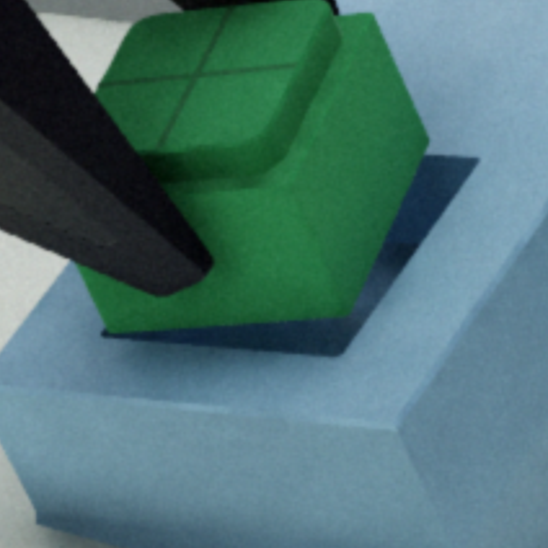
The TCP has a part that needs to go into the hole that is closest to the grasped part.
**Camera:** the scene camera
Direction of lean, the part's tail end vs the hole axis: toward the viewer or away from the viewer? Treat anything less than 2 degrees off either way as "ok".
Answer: ok
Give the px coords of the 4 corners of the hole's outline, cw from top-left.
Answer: x=243, y=144, x=482, y=157, x=340, y=357, x=98, y=337
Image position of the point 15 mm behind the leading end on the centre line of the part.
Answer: x=223, y=136
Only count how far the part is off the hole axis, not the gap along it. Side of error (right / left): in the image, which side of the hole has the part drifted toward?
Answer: Left
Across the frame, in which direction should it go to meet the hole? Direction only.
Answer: right
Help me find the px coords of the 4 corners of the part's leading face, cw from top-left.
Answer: x=195, y=159, x=432, y=138, x=349, y=316, x=106, y=334
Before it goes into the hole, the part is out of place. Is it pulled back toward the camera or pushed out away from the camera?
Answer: Pushed out
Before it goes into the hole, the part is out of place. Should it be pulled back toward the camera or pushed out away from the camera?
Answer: Pulled back
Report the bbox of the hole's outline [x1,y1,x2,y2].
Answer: [98, 144, 482, 357]
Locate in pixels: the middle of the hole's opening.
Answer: x=289, y=247
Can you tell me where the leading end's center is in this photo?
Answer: x=270, y=235
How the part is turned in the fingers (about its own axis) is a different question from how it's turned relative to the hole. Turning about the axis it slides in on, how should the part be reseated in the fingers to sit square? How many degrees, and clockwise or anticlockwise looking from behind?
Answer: 13 degrees clockwise
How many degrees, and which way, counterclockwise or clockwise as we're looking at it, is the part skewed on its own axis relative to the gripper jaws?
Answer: 13 degrees counterclockwise
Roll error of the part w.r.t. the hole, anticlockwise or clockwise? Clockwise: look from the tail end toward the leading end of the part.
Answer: anticlockwise
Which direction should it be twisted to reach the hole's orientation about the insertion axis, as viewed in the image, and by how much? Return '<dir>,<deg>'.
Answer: clockwise,11
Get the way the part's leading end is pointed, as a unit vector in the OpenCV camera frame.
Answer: [0.38, 0.76, 0.52]
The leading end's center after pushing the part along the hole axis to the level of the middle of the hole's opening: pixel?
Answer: x=276, y=248
